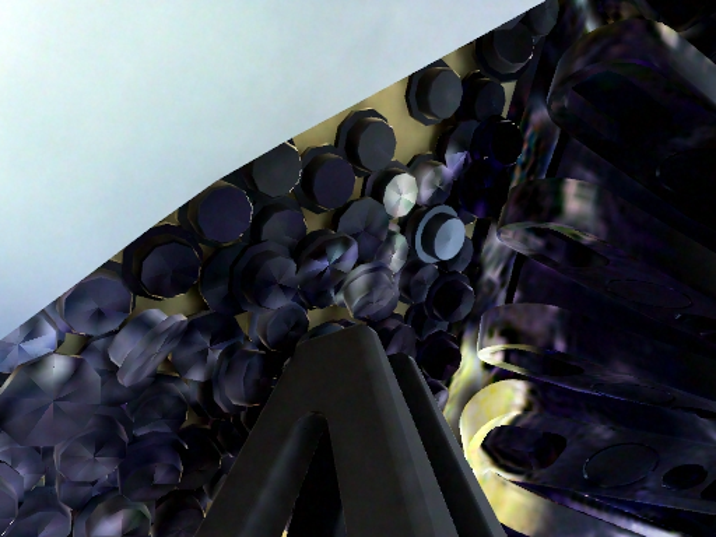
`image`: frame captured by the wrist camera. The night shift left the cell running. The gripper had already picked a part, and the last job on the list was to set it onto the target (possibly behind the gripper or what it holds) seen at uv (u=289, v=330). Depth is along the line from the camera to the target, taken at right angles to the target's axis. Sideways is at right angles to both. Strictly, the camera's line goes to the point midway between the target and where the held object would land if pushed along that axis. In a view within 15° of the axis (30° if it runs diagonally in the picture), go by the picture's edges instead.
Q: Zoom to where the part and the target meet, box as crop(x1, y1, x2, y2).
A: crop(230, 290, 370, 430)
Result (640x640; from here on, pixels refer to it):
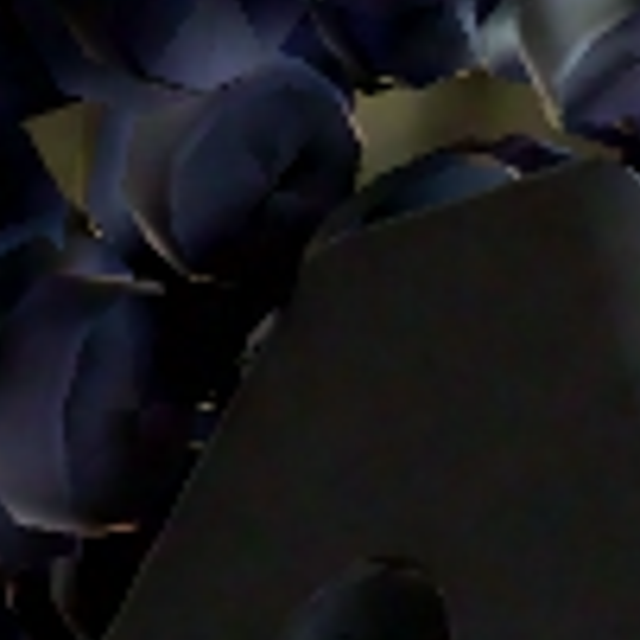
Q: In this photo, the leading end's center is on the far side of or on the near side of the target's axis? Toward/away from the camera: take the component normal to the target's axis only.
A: far side
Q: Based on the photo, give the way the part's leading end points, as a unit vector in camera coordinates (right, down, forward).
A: [-0.58, -0.37, 0.73]
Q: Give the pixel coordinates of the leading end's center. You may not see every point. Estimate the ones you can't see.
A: (414, 298)
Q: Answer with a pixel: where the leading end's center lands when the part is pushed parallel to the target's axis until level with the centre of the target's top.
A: (325, 223)
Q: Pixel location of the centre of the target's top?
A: (271, 189)
